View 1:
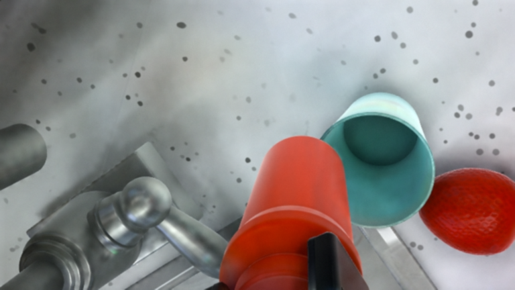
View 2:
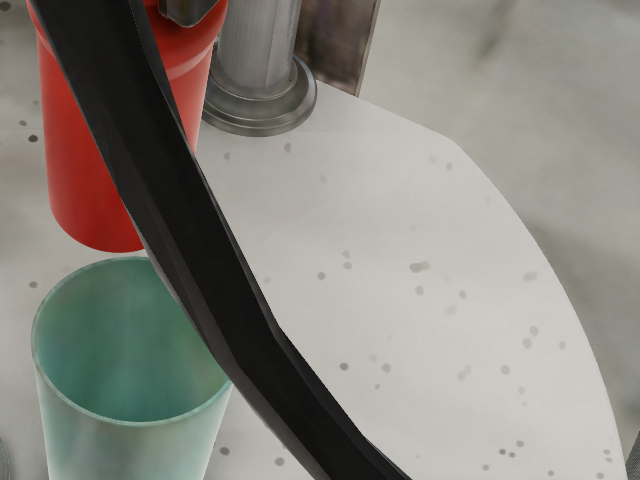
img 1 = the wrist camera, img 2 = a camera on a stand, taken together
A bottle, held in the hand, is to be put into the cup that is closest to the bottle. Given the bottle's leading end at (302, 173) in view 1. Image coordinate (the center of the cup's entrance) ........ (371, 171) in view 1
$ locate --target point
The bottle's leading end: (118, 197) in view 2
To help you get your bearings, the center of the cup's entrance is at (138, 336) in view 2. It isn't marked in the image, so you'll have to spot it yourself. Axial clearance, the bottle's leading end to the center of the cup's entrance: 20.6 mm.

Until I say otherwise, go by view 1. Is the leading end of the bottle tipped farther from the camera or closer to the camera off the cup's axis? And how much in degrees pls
closer, 2°
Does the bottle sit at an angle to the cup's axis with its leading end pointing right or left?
left
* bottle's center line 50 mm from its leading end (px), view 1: (295, 239)
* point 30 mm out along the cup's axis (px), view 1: (365, 198)
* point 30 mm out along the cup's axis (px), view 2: (146, 252)
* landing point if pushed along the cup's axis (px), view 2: (114, 255)
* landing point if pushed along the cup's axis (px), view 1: (311, 157)
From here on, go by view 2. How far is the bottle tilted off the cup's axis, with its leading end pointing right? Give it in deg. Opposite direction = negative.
0
